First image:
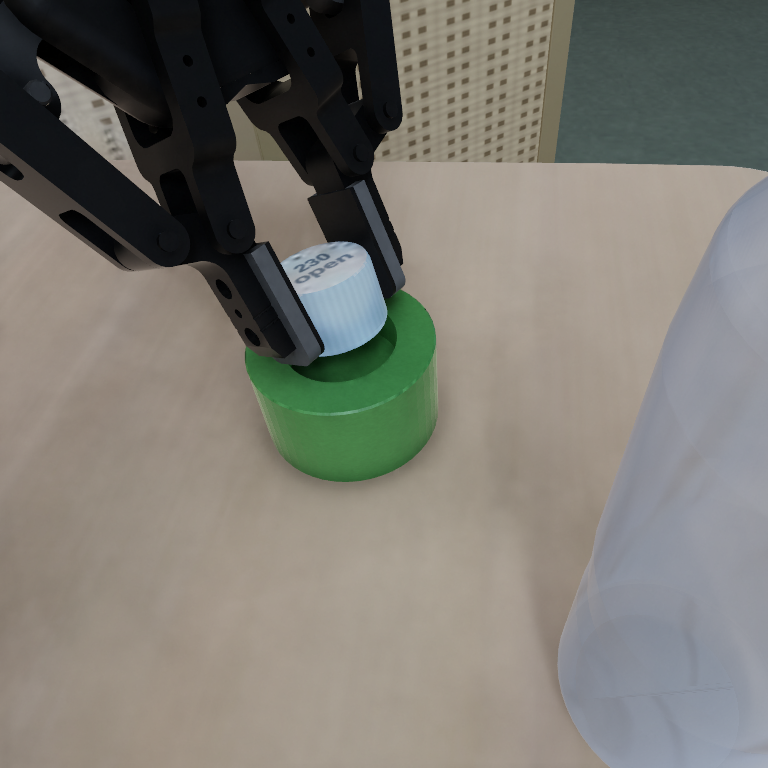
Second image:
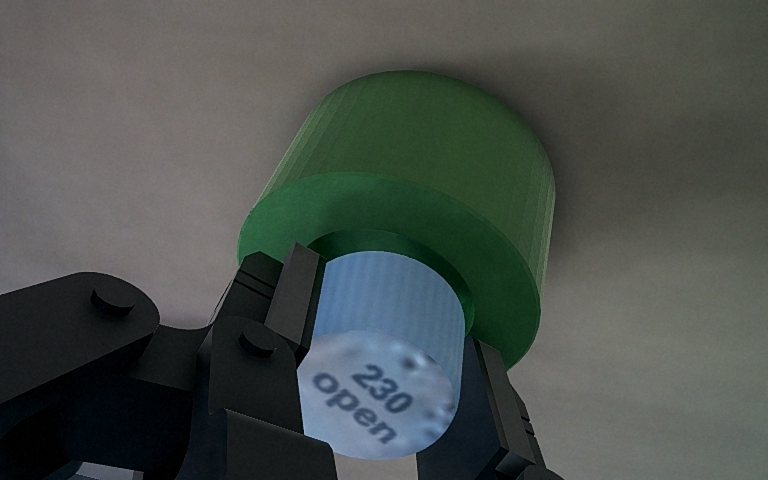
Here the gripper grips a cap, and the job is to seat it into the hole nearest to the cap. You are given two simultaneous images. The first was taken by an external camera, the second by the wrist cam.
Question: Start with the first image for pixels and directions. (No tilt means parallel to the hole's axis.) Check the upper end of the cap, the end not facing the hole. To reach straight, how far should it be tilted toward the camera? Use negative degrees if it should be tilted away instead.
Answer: 11°
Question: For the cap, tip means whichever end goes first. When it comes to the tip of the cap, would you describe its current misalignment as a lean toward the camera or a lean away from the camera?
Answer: Toward
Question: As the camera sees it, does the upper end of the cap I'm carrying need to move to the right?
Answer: Yes
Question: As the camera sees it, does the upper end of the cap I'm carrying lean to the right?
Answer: No
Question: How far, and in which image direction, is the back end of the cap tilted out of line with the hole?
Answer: 7° to the left
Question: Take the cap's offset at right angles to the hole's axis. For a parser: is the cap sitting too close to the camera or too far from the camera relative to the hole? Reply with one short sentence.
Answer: It is too far from the camera.
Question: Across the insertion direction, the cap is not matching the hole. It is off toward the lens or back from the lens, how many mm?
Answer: Back from the lens, 1 mm.
